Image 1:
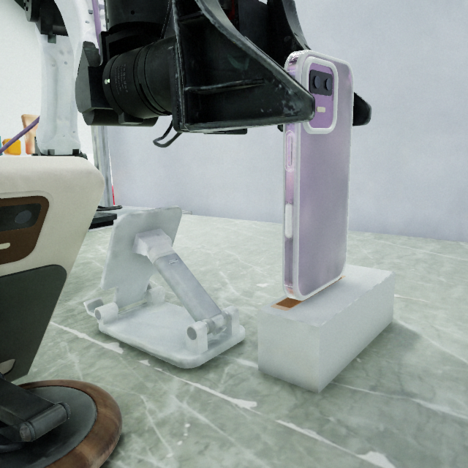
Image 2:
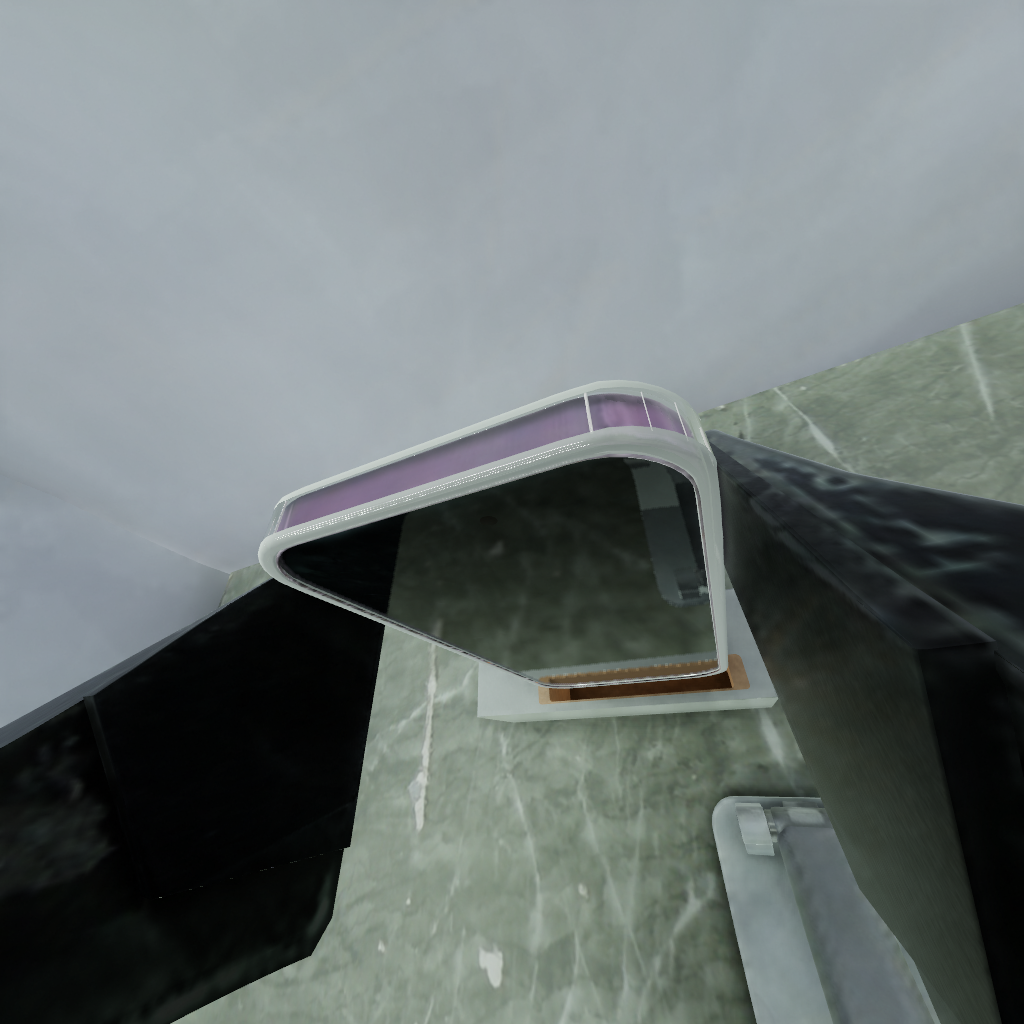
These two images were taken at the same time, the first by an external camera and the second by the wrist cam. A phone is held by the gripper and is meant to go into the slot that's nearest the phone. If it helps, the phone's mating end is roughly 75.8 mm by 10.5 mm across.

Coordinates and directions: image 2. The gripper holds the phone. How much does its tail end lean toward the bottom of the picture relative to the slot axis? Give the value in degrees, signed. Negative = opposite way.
-0.9
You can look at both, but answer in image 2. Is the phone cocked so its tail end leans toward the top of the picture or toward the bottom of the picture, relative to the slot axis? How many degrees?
0.9 degrees up
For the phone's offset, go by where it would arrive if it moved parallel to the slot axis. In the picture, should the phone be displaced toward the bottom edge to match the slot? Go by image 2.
Yes
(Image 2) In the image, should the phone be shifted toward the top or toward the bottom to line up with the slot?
Toward the bottom
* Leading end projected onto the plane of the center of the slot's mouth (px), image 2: (629, 671)
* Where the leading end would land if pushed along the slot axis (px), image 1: (316, 290)
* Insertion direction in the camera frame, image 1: [0.02, 0.98, 0.20]
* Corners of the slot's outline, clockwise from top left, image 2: (548, 675), (725, 657), (734, 687), (549, 701)
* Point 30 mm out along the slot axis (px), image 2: (615, 669)
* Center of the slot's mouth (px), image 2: (632, 680)
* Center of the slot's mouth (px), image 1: (311, 289)
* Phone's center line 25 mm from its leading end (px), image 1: (317, 253)
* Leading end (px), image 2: (629, 670)
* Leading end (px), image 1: (316, 288)
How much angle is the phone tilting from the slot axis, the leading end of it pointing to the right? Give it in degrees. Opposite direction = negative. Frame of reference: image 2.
-0.7
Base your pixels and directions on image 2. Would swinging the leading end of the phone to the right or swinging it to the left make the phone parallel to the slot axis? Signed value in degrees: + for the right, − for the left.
+0.7
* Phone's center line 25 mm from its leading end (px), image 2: (616, 659)
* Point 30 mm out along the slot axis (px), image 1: (312, 248)
